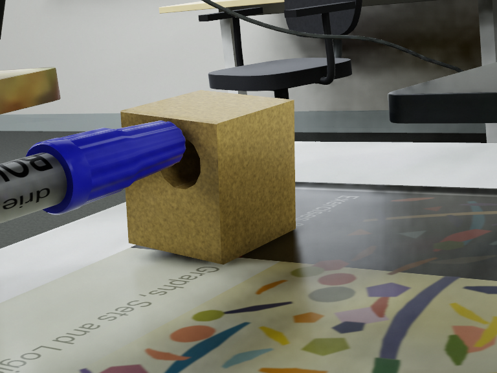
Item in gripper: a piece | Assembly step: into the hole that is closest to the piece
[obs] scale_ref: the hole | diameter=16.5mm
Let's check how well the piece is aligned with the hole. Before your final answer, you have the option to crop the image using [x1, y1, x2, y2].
[30, 40, 250, 260]
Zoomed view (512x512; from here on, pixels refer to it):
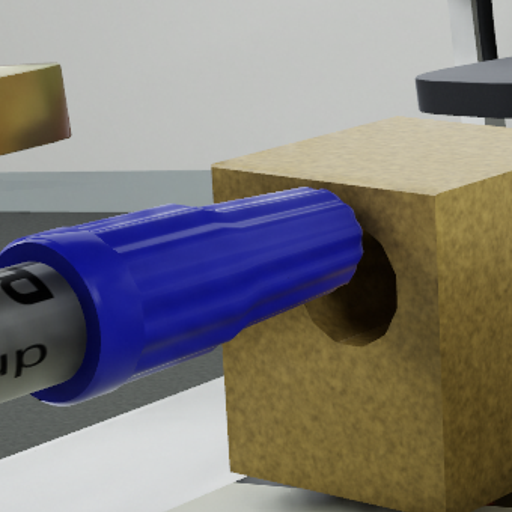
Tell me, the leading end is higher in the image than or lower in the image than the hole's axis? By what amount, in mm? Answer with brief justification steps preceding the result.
Leading end at [327, 236], hole at [346, 283]
Gap along the axis ≈ 1.0 mm
Pushed straight in, it lands at [332, 235]
Its miss has a component of 50.3 px up in the image
Scale that way ≈ 7.77 px/mm
Offset = 50.3 / 7.77 = 6.5 mm
=> Higher, 6.5 mm
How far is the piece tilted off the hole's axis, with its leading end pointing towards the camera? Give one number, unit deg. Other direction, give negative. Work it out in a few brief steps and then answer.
Leading end at [327, 236]
50 mm back along its center line: [41, 323]
If it were straight, that would be at [40, 326]
The difference has a component of 2.5 px closer to the camera
At about 5.96 px/mm, that's 2.5 / 5.96 = 0.4 mm
Its rear end leans asin(0.4 / 50) = 0° that way
=> 0
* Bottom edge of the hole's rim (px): [367, 346]
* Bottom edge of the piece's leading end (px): [343, 286]
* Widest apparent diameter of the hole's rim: 131 px
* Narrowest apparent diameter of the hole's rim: 96 px
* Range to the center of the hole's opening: 29.7 cm
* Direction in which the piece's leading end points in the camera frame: [0.57, -0.23, 0.79]
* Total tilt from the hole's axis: 1°
